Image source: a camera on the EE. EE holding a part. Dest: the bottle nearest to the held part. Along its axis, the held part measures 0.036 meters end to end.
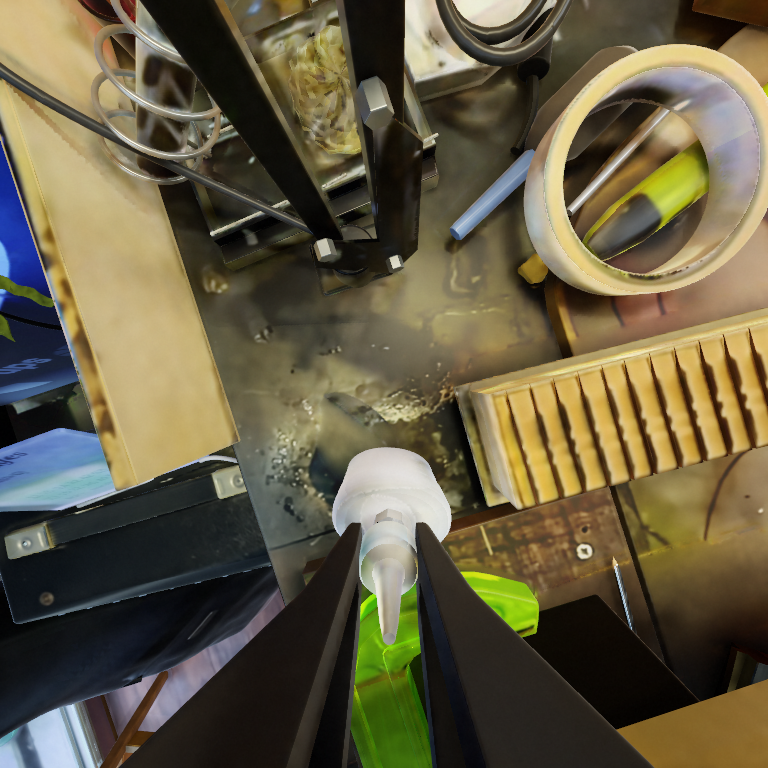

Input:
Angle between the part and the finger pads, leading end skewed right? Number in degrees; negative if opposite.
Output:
0
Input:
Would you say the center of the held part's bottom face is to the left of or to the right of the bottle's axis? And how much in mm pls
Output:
0.5 mm left
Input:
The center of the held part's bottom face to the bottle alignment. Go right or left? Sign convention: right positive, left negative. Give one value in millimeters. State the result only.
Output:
0.5
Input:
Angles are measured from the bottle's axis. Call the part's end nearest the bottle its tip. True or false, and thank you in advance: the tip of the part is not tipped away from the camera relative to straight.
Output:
True
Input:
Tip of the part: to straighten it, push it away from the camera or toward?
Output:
Away
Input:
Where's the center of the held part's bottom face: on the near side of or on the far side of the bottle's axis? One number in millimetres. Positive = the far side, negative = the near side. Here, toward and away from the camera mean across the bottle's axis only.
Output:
-2.7
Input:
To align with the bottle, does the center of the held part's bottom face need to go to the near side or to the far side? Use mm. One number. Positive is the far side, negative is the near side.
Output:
2.7
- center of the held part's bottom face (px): [388, 548]
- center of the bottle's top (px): [390, 535]
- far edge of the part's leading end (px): [388, 576]
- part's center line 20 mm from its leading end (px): [388, 590]
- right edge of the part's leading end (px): [417, 549]
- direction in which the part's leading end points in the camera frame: [0.01, -0.05, 1.00]
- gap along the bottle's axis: 15.5 mm
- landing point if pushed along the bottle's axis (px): [388, 527]
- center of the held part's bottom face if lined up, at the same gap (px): [390, 558]
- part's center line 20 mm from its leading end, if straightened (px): [388, 588]
